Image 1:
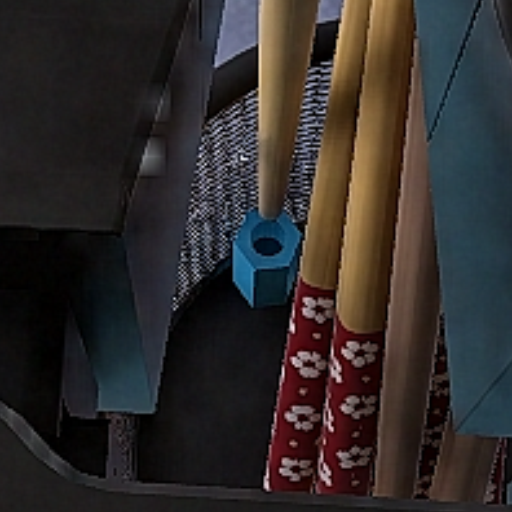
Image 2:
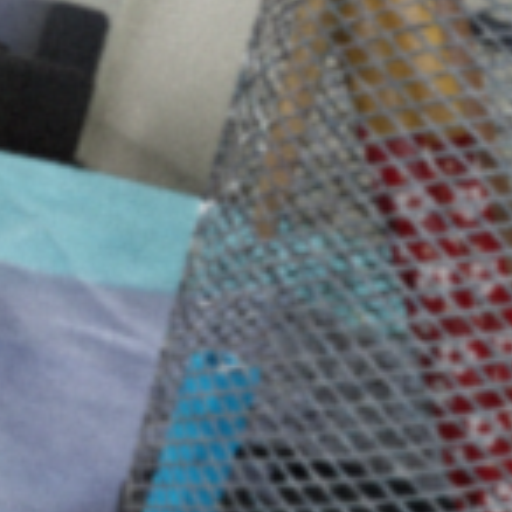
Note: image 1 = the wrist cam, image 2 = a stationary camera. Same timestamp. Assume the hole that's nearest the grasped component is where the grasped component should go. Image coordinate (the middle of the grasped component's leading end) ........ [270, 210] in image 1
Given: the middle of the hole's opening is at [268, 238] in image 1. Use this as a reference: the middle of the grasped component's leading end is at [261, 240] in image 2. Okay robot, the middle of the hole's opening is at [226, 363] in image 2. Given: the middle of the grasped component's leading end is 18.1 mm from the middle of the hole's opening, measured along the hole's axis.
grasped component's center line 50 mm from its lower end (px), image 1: [280, 100]
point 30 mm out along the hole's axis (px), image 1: [271, 195]
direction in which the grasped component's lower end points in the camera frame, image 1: [0.03, 0.49, 0.87]
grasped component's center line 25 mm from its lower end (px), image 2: [306, 62]
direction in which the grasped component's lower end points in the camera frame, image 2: [-0.25, 0.94, 0.22]
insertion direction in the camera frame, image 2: [-0.31, 0.92, 0.23]
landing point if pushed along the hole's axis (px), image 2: [223, 362]
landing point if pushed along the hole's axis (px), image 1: [268, 235]
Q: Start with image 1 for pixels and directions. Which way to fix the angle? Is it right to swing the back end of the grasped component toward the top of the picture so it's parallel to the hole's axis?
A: no
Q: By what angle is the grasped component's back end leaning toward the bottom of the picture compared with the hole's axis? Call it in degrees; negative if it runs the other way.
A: -4
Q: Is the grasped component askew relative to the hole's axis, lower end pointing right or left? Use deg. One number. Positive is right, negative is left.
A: -1
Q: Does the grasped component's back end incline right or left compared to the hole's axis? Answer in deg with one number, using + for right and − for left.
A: +1
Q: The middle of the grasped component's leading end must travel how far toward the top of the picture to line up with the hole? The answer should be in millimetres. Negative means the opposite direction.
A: -0.5
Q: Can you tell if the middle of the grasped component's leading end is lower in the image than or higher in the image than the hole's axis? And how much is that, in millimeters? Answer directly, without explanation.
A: higher, 0.5 mm
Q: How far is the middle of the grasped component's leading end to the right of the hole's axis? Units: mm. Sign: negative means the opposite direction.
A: +0.1
